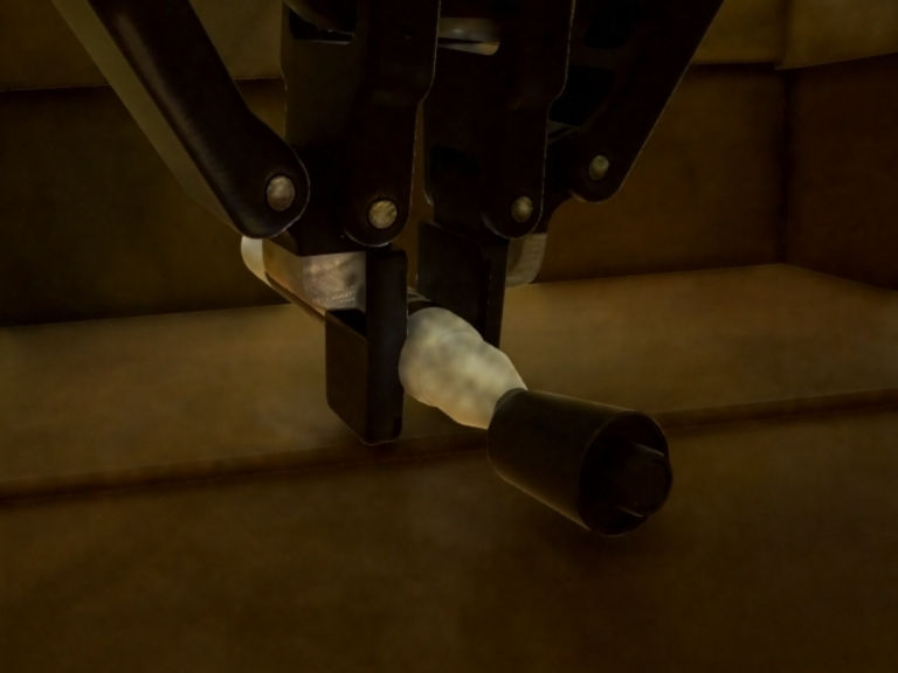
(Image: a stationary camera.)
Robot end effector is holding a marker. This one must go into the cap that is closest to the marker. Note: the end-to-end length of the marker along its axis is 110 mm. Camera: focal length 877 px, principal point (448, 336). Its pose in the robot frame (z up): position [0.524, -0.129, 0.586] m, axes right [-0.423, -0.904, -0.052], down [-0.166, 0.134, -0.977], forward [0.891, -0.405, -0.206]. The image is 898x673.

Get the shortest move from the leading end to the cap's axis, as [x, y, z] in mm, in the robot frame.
[-0.1, 0.6, -3.4]

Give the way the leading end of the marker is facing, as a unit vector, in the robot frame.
[-0.98, -0.10, -0.19]

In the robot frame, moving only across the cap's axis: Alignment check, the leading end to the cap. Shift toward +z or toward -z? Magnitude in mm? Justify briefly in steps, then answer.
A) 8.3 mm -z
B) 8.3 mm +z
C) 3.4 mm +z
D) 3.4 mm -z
Move toward the bottom of the picture ≈ 3.3 mm, along [-0.07, 0.46, -0.88]
Move further from the camera ≈ 1.0 mm, along [0.13, -0.87, -0.47]
z: 3.3 × -0.88 + 1.0 × -0.47 = -3.4 mm
=> D

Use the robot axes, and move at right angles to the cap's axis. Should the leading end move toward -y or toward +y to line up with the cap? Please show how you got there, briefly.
Move toward the bottom of the picture ≈ 3.3 mm, along [-0.07, 0.46, -0.88]
Move further from the camera ≈ 1.0 mm, along [0.13, -0.87, -0.47]
y: 3.3 × 0.46 + 1.0 × -0.87 = 0.6 mm
=> +y
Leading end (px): (513, 410)
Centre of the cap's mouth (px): (524, 435)
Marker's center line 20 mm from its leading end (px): (450, 366)
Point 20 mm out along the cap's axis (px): (455, 409)
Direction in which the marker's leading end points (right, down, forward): [0.51, 0.33, -0.79]
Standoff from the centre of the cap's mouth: 3.6 mm
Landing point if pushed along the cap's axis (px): (526, 415)
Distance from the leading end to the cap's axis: 3.4 mm
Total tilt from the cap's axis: 11°
